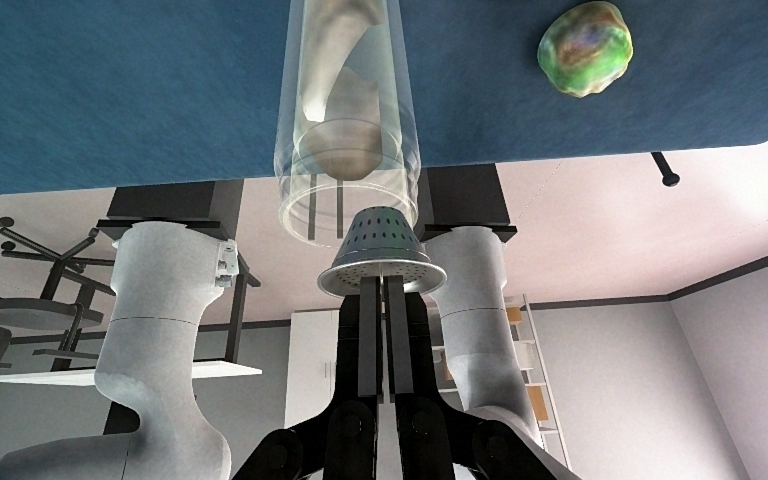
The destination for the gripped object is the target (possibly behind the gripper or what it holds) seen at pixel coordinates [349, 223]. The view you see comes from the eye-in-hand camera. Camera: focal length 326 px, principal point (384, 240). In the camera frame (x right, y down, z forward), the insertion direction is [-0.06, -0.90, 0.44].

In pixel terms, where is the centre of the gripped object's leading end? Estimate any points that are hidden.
(379, 219)
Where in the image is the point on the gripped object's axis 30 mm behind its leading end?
(382, 292)
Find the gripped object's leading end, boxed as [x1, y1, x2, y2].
[352, 205, 405, 231]
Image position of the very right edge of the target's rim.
(410, 221)
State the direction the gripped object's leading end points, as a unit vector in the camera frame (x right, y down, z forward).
[-0.05, -0.90, 0.44]
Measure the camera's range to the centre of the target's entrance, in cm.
13.3 cm
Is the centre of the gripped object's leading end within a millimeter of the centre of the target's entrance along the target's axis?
Yes
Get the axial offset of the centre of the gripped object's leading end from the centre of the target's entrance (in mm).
0.4 mm
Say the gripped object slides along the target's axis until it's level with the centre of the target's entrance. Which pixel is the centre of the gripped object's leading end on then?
(379, 218)
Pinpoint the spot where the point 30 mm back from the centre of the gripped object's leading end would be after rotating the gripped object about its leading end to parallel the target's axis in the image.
(383, 292)
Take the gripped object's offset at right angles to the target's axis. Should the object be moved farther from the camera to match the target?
Yes
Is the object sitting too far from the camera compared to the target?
No
